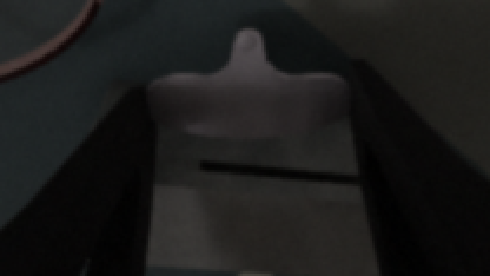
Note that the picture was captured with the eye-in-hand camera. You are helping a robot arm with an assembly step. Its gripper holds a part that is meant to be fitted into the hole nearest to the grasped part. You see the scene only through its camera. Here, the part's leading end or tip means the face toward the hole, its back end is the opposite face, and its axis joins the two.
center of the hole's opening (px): [287, 173]
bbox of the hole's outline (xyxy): [199, 160, 372, 186]
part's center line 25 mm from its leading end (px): [248, 40]
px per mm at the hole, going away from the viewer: 3.1
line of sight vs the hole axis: 42°
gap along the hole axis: 20.3 mm
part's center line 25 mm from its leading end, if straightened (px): [267, 41]
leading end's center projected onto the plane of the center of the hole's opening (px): [234, 199]
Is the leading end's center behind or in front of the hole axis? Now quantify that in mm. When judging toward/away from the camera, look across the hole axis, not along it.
in front, 11.6 mm
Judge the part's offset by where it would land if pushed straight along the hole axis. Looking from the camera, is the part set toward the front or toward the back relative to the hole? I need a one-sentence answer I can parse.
It is set toward the front.
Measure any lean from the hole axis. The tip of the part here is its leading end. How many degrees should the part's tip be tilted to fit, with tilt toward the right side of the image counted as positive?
-8°
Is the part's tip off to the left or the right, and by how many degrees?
The right, 8°
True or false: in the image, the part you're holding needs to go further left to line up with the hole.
False
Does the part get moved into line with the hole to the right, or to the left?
right
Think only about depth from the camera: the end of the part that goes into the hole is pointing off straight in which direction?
Away from the camera
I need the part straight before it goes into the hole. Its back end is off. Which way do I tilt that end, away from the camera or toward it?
Away from the camera.
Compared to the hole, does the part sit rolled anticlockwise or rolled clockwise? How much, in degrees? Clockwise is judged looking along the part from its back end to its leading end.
0°
